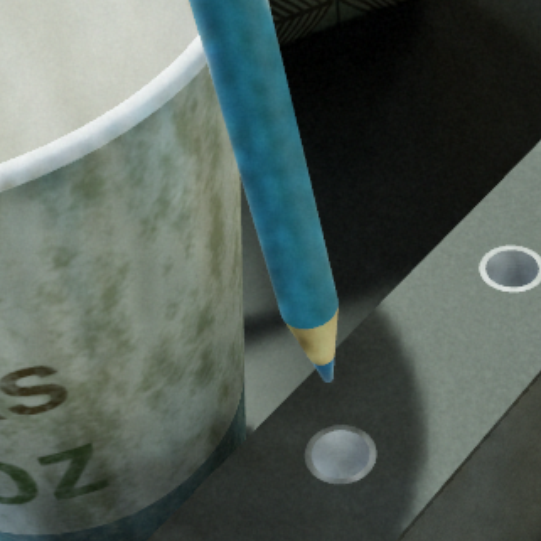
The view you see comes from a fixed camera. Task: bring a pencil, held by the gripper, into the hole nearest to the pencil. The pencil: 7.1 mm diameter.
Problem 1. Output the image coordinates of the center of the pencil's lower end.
(328, 380)
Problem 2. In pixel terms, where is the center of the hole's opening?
(340, 454)
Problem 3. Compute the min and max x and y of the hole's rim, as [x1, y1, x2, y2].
[311, 430, 369, 478]
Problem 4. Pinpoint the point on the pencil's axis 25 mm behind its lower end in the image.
(293, 246)
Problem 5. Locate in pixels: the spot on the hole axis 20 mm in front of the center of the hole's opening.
(330, 363)
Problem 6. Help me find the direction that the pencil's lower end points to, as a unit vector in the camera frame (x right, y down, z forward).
[0.21, 0.64, 0.74]
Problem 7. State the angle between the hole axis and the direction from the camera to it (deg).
35
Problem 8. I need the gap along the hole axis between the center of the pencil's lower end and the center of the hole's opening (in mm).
16.0
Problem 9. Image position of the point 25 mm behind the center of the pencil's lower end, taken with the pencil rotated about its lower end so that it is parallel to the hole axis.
(313, 242)
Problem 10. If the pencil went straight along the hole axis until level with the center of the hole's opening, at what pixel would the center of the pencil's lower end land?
(336, 451)
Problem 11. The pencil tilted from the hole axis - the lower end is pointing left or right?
right
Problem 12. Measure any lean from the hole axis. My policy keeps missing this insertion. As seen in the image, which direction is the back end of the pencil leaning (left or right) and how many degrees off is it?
Left, 5 degrees
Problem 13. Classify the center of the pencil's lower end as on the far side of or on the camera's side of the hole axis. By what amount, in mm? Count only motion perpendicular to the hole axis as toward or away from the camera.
0.5 mm to the far side
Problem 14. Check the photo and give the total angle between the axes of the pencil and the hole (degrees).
5
